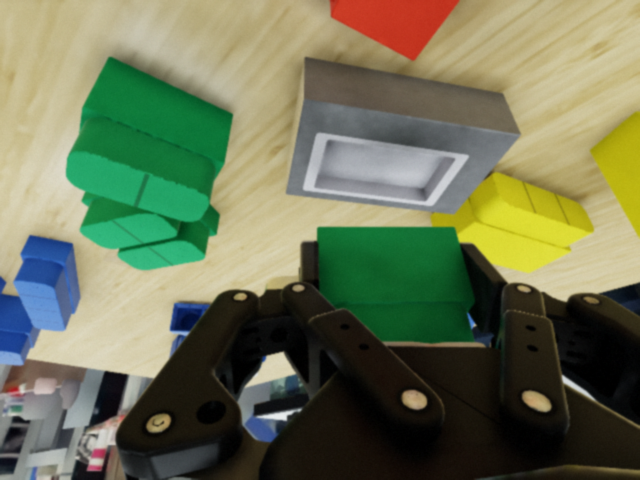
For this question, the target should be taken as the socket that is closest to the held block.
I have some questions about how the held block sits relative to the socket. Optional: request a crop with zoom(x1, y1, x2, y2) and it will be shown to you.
zoom(210, 70, 570, 430)
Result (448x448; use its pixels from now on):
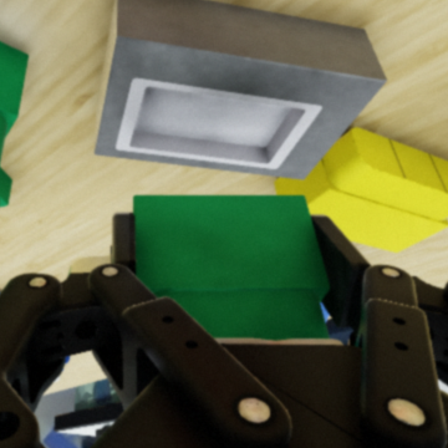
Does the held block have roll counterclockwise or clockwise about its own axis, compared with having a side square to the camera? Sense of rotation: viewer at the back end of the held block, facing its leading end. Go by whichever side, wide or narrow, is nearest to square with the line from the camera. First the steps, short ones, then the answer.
Across its leading end, its midline runs from (132, 219) to (293, 219)
Square to the camera, that would run from (134, 229) to (296, 208)
So it's rolled about 13° clockwise
So: clockwise
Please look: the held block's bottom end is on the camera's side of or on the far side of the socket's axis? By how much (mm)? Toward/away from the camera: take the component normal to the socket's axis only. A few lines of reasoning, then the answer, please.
Leading end at (213, 219), socket at (213, 129)
Gap along the axis ≈ 43.7 mm
Pushed straight in, it lands at (203, 135)
Its miss has a component of 4.7 px away from the camera
Scale that way ≈ 1.54 px/mm
Offset = 4.7 / 1.54 = 3.1 mm
So: far side, 3.1 mm
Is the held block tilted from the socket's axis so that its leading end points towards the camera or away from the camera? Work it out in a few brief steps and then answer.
Leading end at (213, 219)
30 mm back along its center line: (222, 289)
If it were straight, that would be at (221, 291)
The difference has a component of 2.2 px towards the camera
At about 1.11 px/mm, that's 2.2 / 1.11 = 2.0 mm
Its back end leans asin(2.0 / 30) = 4° that way, so its leading end points away from the camera
So: away
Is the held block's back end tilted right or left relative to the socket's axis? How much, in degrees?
right, 1°
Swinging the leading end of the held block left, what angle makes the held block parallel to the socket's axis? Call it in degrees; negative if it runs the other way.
-1
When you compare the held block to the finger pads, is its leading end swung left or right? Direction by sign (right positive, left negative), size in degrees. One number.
-1
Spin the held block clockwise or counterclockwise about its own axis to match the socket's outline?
clockwise
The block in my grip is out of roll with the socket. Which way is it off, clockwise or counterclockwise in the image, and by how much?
Counterclockwise, by 10°.
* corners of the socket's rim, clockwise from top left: (146, 85), (306, 109), (268, 164), (128, 146)
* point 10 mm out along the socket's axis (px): (216, 146)
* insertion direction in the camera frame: [-0.01, -0.84, 0.54]
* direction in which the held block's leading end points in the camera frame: [-0.01, -0.80, 0.60]
